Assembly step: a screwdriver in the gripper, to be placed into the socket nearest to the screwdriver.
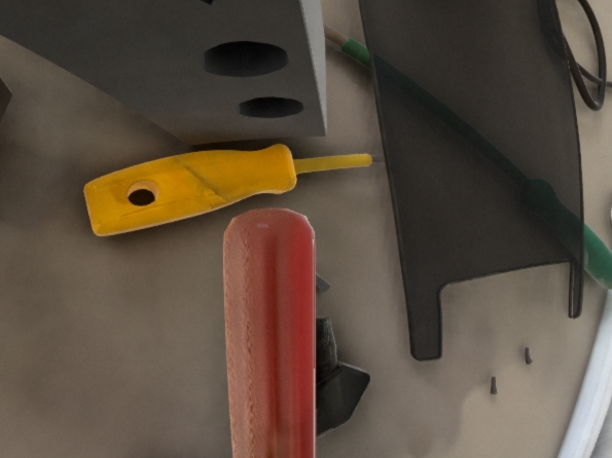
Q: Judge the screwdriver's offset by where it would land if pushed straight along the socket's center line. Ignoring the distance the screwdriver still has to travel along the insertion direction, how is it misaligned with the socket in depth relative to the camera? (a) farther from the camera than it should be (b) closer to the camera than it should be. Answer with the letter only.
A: b
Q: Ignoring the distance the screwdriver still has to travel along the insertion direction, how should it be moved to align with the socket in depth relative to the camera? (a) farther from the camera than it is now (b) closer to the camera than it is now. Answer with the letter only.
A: a
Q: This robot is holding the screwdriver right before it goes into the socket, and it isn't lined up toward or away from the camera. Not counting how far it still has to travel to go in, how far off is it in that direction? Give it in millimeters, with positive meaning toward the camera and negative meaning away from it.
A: +4.7 mm
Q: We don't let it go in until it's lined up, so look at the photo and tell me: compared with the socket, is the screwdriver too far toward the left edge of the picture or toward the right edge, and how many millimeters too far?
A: Toward the right edge, 5.2 mm
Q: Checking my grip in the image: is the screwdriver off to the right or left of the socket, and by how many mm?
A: Right, 5.2 mm
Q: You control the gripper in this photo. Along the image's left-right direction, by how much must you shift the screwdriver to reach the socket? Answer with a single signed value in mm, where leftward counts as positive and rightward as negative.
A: +5.2 mm
